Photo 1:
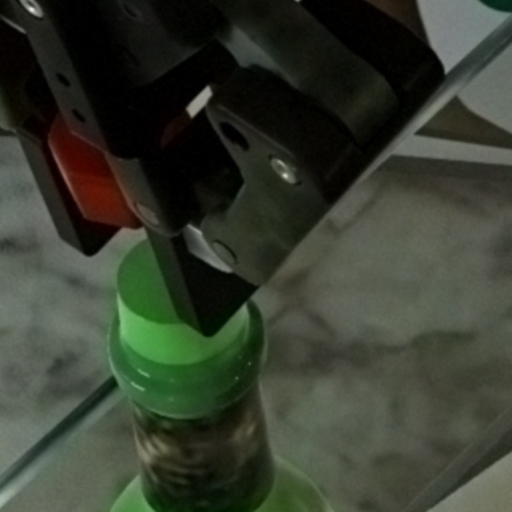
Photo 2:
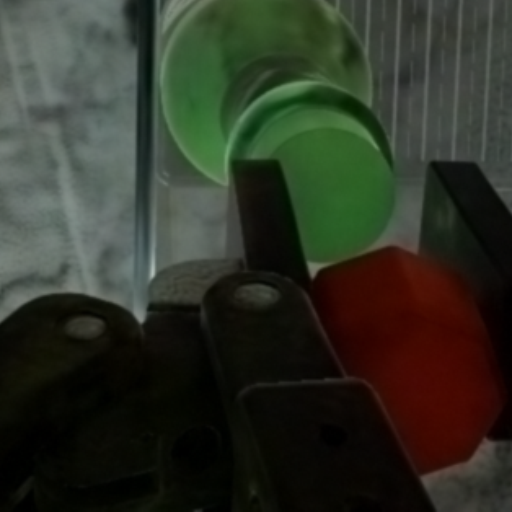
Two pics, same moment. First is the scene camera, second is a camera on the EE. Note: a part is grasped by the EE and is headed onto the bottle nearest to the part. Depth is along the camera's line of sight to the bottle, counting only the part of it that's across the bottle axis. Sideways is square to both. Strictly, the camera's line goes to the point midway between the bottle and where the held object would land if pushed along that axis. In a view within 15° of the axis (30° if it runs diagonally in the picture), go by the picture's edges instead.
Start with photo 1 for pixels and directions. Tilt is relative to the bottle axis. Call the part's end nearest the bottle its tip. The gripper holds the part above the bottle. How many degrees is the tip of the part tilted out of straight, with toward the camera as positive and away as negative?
-7°

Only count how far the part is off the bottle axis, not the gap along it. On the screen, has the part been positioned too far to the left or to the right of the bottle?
It has been positioned too far to the left.

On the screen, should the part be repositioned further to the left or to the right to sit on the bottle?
It should be repositioned further to the right.

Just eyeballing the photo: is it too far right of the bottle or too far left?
It's too far left.

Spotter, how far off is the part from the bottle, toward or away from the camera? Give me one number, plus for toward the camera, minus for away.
+5.7 mm

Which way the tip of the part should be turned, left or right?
It should be turned to the left.

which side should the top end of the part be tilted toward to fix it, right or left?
right

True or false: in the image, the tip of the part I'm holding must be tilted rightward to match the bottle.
False
